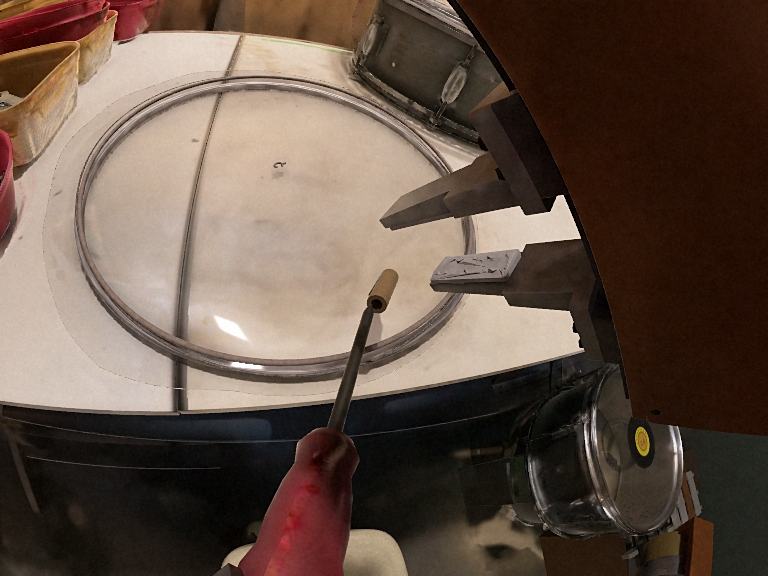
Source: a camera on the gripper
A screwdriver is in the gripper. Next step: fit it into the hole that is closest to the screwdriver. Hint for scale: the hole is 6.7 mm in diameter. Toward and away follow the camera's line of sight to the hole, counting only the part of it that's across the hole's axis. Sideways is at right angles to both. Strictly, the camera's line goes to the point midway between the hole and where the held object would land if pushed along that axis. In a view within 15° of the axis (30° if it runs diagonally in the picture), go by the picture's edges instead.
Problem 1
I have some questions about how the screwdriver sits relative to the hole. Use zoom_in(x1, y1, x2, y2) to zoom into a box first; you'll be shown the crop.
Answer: zoom_in(330, 250, 430, 350)
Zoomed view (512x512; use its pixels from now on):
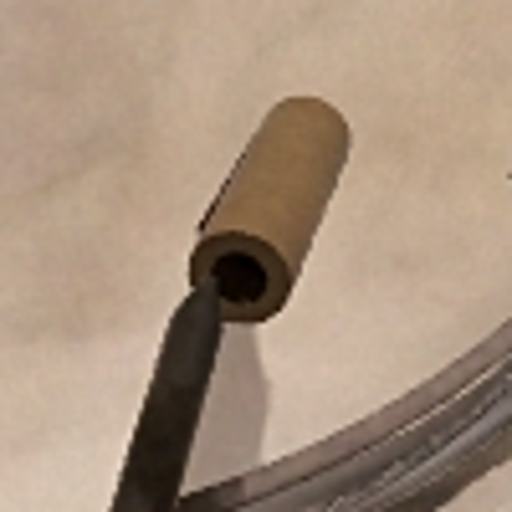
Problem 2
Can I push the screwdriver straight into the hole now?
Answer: Not yet. Tilt the screwdriver's back end 6° to the left, pivoting on its leading end. Shift the screwdriver 2.8 mm to the right. Then push it straight in.
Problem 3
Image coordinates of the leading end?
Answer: [209, 280]
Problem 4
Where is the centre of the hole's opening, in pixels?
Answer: [238, 278]
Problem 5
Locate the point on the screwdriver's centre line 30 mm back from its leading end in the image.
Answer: [162, 443]
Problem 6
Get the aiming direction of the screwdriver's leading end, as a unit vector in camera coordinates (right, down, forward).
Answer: [0.12, -0.49, 0.87]
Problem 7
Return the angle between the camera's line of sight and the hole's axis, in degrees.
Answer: 31°
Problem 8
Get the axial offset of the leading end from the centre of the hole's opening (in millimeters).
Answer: 2.6 mm
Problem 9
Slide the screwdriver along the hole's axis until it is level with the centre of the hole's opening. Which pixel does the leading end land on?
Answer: [215, 269]
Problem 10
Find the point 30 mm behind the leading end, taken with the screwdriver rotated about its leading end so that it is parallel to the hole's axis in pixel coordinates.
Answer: [136, 425]
